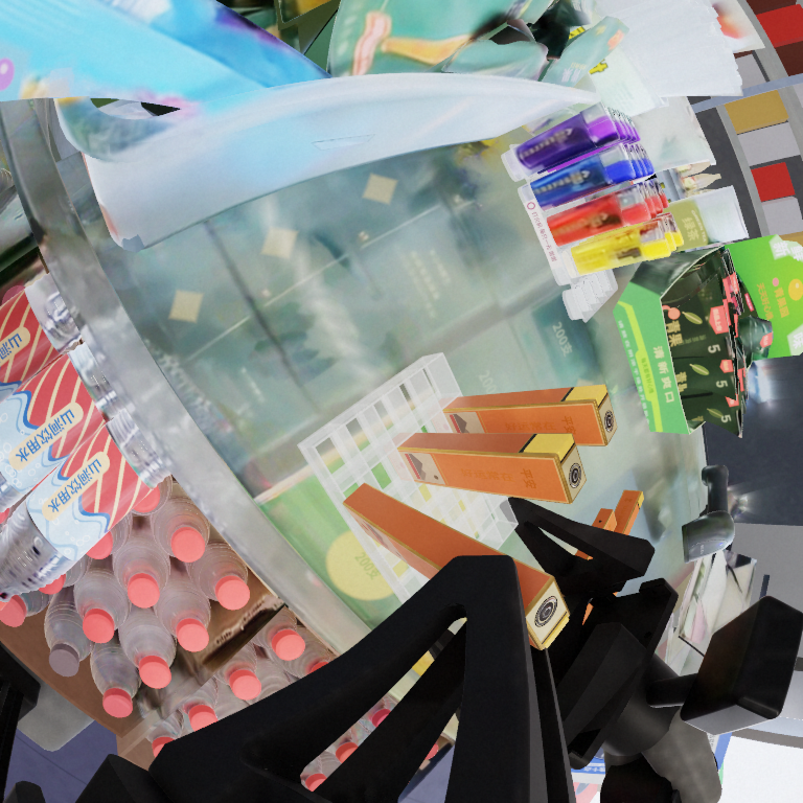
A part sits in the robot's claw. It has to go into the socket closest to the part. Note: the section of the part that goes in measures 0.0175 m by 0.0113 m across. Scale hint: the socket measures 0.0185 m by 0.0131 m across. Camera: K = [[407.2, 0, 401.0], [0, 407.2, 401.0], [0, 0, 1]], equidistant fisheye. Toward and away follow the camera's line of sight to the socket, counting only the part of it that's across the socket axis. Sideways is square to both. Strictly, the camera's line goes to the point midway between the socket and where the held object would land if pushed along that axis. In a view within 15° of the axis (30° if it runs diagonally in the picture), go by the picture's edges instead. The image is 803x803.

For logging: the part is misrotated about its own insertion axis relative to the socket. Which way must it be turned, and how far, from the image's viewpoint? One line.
clockwise 6.6 degrees

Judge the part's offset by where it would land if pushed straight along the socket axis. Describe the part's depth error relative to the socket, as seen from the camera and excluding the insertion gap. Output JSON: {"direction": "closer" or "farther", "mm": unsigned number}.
{"direction": "closer", "mm": 2}

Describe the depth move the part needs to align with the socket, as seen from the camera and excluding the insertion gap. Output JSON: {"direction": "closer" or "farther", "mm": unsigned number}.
{"direction": "farther", "mm": 2}

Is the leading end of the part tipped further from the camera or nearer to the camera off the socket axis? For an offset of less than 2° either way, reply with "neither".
neither

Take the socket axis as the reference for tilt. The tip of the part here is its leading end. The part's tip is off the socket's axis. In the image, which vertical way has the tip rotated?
Up

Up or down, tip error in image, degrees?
Up 8.4°

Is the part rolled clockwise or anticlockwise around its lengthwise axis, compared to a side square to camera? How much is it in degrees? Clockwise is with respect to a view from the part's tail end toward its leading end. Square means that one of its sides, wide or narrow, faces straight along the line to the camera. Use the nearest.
16.0° clockwise
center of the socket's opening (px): [368, 501]
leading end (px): [365, 508]
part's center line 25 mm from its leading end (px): [403, 532]
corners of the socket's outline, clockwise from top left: [343, 492], [369, 471], [392, 509], [367, 531]
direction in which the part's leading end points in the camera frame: [-0.53, -0.08, 0.84]
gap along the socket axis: 3 mm
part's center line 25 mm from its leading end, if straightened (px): [408, 522]
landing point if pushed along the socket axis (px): [361, 507]
